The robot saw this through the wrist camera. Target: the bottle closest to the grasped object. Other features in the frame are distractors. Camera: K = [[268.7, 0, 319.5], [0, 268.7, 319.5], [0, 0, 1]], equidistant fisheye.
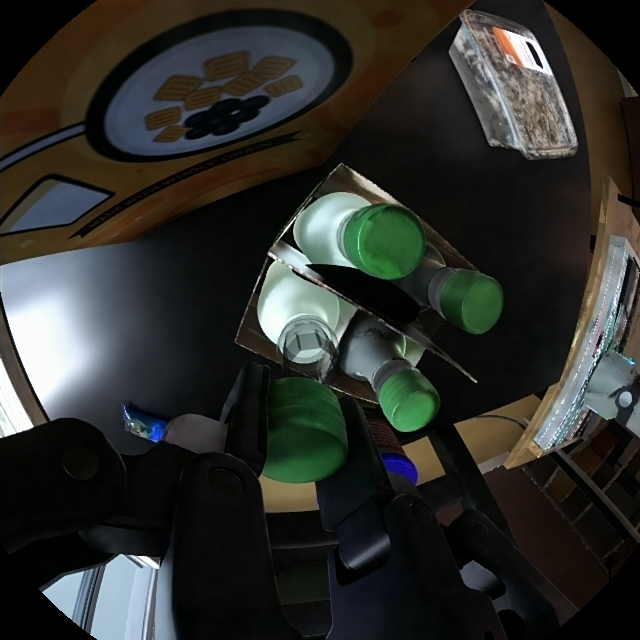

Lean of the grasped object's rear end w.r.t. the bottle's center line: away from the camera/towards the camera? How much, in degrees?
away, 4°
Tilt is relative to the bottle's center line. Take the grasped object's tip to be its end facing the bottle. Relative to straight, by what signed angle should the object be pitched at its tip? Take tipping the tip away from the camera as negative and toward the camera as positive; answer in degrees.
-4°
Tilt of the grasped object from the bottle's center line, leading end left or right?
right
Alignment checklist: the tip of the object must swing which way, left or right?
left
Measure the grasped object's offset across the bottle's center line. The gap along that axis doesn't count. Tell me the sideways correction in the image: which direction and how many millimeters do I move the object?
Right, 7.8 mm
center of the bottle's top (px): (312, 370)
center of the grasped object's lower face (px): (295, 410)
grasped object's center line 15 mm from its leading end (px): (297, 451)
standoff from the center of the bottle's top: 21.1 mm
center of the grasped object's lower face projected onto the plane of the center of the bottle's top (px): (290, 372)
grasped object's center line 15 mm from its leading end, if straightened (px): (299, 448)
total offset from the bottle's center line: 7.8 mm
